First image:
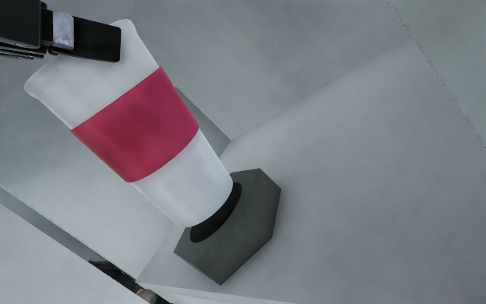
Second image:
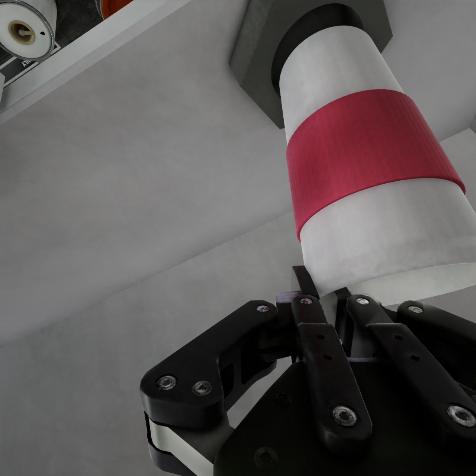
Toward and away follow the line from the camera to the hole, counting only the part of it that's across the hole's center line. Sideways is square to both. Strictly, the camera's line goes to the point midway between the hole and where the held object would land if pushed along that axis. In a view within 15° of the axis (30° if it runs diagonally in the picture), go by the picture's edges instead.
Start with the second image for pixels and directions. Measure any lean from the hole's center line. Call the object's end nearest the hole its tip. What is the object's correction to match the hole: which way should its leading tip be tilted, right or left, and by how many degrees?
Left, 12.5 degrees
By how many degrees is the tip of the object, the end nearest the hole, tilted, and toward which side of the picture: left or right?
12.5° to the right
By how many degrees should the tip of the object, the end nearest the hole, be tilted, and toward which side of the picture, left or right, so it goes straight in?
12.5° to the left
